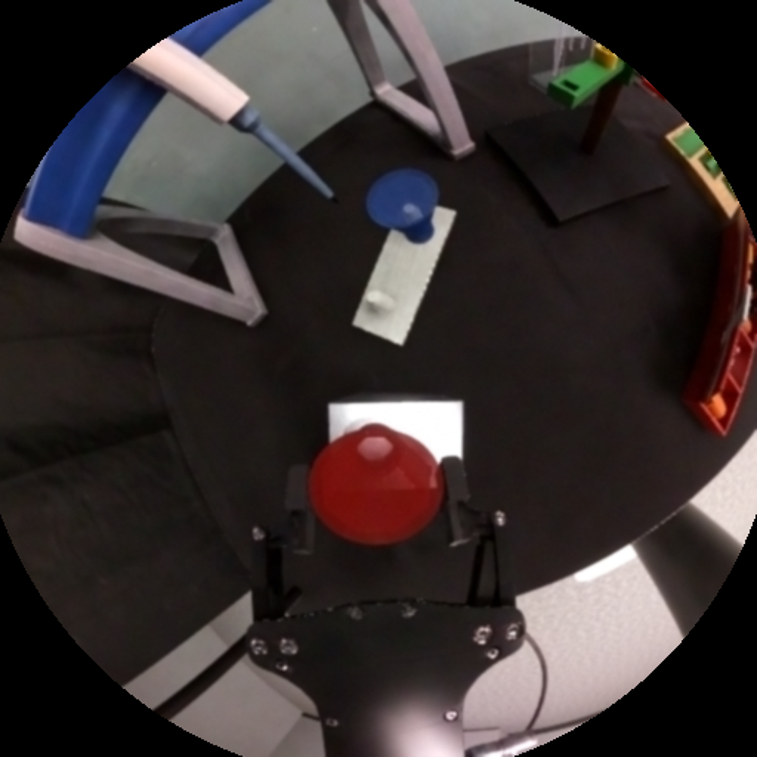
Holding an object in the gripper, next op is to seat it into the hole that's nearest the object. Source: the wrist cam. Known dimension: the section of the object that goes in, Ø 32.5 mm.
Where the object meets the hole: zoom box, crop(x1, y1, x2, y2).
crop(310, 360, 460, 510)
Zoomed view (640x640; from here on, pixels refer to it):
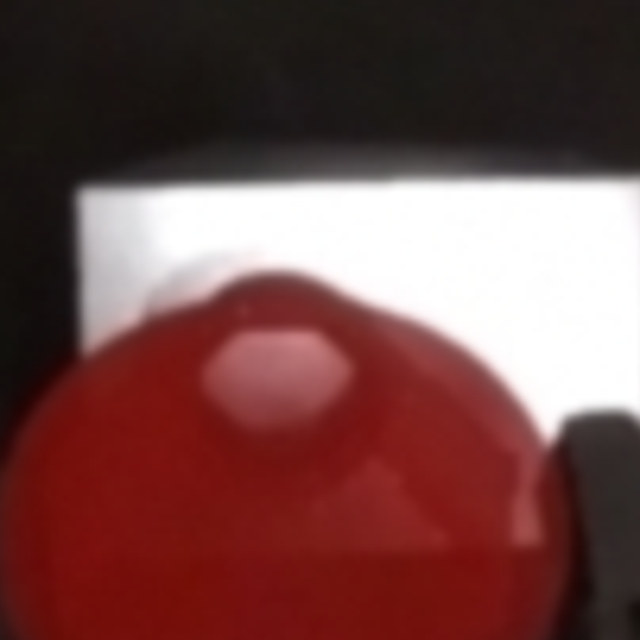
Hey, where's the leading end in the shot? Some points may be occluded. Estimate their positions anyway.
(277, 362)
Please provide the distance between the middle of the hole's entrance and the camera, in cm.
16.4 cm
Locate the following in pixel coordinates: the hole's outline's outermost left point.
(132, 360)
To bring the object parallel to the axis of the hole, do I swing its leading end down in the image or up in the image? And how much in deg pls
6 degrees down
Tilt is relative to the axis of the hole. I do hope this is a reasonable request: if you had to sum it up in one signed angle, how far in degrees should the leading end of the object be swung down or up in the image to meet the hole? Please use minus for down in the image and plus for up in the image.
-6°
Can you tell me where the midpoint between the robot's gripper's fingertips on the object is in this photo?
(280, 511)
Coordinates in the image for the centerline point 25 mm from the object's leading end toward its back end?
(279, 427)
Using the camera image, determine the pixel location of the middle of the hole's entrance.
(256, 361)
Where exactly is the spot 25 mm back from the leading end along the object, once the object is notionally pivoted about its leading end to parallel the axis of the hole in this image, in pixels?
(280, 407)
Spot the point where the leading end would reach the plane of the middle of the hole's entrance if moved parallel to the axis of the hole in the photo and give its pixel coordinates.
(277, 360)
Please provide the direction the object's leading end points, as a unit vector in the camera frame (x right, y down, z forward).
[-0.02, -0.07, 1.00]
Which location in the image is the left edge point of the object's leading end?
(179, 361)
